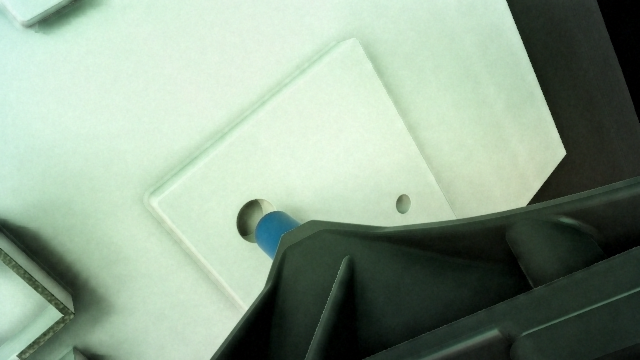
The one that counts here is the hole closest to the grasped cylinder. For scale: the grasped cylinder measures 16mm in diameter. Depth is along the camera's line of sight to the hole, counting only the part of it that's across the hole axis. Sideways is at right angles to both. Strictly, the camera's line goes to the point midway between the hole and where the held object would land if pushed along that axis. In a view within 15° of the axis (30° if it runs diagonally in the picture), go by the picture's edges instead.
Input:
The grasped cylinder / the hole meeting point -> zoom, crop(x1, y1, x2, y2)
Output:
crop(220, 180, 320, 280)
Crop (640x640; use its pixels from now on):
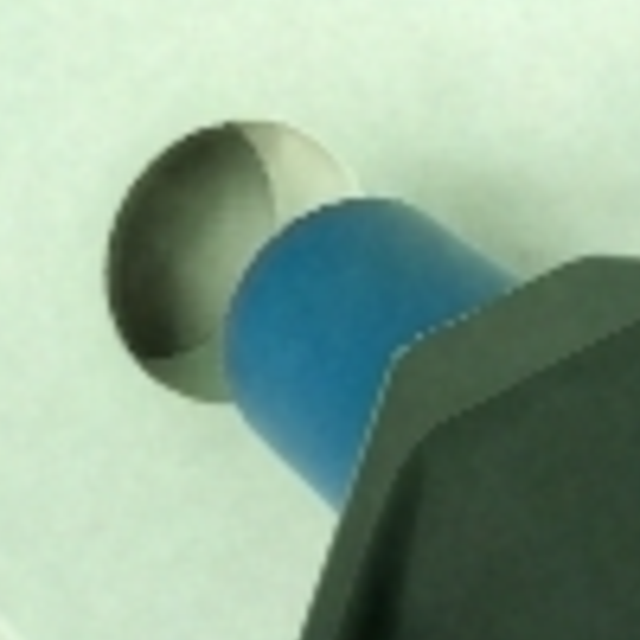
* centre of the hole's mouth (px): (242, 262)
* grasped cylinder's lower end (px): (352, 330)
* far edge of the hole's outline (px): (360, 308)
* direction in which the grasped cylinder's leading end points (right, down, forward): [-0.45, -0.19, 0.87]
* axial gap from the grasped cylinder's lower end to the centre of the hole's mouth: 9 mm
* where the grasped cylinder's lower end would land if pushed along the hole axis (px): (285, 304)
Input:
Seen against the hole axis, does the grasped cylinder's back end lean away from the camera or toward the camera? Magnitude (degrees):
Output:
1.6° toward
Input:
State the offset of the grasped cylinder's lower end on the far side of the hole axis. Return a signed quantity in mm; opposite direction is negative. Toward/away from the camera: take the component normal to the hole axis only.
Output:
+4
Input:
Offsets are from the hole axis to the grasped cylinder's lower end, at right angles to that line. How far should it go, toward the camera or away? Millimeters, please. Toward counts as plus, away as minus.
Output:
+4 mm
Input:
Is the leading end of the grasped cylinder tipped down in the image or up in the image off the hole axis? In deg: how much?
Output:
8.0° up
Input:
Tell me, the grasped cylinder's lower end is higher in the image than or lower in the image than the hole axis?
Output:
lower
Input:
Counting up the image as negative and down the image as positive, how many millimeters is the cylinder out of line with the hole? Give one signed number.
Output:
+1 mm
